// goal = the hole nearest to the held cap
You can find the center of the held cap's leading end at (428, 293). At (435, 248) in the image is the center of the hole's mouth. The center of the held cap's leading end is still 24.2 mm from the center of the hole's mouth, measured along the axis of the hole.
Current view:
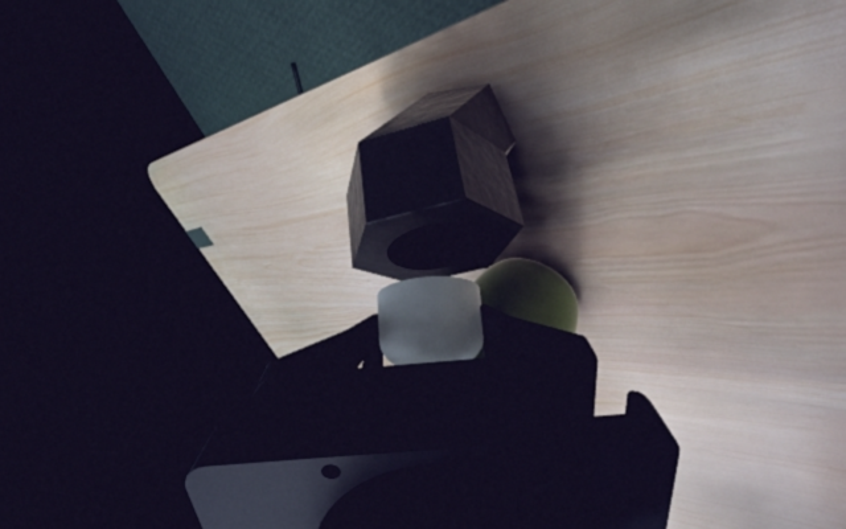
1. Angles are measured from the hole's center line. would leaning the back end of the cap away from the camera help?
no
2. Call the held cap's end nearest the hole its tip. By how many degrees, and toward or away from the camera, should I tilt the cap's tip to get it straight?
4 degrees, away from the camera.
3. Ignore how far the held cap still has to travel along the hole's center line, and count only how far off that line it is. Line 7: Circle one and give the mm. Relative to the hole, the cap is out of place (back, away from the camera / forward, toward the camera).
Forward, toward the camera, 7.8 mm
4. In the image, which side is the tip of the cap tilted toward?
Right
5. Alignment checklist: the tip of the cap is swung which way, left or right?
right
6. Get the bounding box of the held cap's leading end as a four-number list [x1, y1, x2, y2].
[377, 275, 479, 307]
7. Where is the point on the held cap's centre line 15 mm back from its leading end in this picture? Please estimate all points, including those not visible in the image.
(430, 327)
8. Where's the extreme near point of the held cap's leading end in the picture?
(424, 276)
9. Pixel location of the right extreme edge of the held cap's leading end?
(479, 289)
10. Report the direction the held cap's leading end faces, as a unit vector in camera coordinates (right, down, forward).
[-0.06, -0.93, 0.36]
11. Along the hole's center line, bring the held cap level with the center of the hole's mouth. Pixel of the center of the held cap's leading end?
(420, 243)
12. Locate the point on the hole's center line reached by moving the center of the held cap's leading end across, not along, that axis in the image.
(443, 297)
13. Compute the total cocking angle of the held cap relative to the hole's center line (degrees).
6
